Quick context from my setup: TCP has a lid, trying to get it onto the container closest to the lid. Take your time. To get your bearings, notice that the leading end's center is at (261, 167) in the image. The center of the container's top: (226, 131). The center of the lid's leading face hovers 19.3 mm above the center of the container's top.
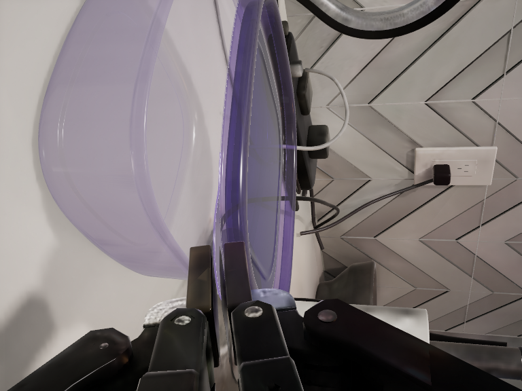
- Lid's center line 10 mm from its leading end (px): (279, 167)
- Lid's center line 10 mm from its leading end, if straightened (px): (279, 167)
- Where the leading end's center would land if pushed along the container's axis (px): (228, 167)
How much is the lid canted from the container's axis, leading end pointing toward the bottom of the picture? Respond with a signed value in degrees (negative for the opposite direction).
0
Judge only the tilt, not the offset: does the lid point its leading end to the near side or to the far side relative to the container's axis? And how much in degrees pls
Near side, 5°
